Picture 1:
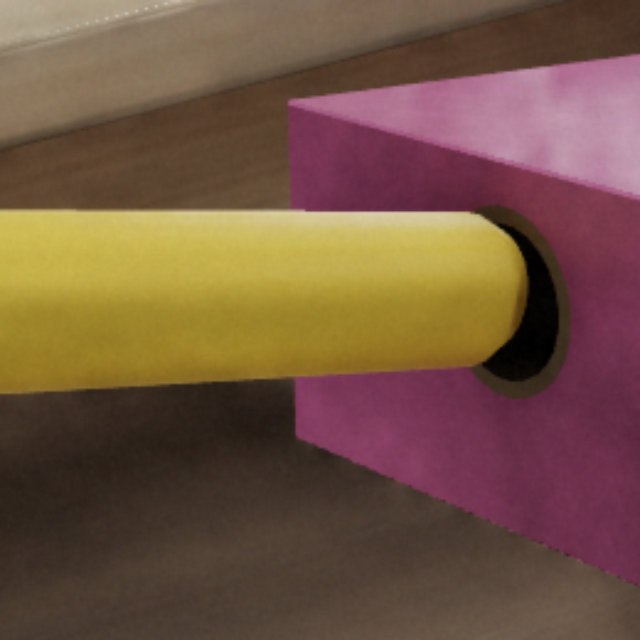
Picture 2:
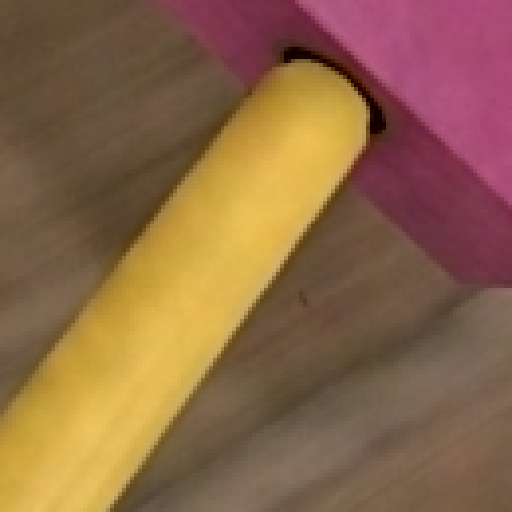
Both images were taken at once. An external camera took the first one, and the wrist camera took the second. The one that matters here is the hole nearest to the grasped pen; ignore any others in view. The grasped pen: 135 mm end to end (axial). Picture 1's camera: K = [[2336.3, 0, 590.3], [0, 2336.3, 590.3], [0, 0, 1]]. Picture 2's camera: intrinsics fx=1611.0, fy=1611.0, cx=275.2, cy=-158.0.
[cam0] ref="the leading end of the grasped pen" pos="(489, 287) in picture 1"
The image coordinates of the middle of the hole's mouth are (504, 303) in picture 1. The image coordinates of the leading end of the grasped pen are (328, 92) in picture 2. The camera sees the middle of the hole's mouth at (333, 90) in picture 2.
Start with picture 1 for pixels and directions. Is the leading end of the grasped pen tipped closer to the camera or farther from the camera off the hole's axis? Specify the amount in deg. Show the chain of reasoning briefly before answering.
If it were straight, the grasped pen would be seen about 52° from end-on
It's seen about 50° from end-on
Its back end leans 52 - 50 = 2° closer to the camera, so its leading end points farther from the camera
Answer: farther, 2°

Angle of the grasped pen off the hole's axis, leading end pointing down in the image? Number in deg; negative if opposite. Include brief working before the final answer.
Leading end at (489, 287)
50 mm back along its center line: (15, 301)
If it were straight, that would be at (20, 383)
The difference has a component of 81.8 px up in the image
At about 12.4 px/mm, that's 81.8 / 12.4 = 6.6 mm
Its back end leans asin(6.6 / 50) = 8° that way, so its leading end points down in the image
Answer: 8
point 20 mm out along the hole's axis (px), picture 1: (335, 339)
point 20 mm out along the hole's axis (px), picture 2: (235, 218)
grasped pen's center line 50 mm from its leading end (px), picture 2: (77, 438)
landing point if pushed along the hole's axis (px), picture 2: (333, 85)
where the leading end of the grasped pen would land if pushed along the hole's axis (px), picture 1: (499, 285)
